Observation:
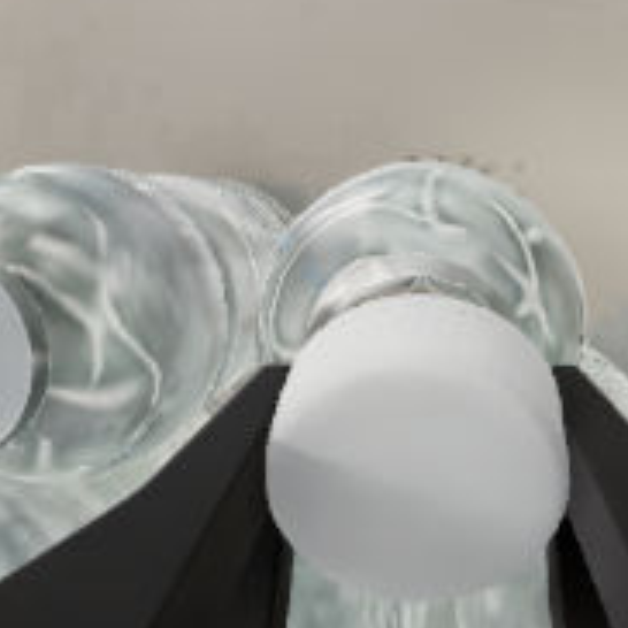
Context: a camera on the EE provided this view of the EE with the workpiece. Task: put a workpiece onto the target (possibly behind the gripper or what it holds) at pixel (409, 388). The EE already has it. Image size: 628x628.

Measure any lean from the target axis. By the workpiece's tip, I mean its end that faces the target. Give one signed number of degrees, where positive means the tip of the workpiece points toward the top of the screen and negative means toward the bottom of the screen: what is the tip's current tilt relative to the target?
20
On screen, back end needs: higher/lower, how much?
Higher, 20°
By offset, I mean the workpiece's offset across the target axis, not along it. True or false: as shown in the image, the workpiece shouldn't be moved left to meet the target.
False
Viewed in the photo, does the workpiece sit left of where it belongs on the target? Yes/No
No
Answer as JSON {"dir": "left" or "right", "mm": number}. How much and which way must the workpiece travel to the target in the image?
{"dir": "left", "mm": 1.8}
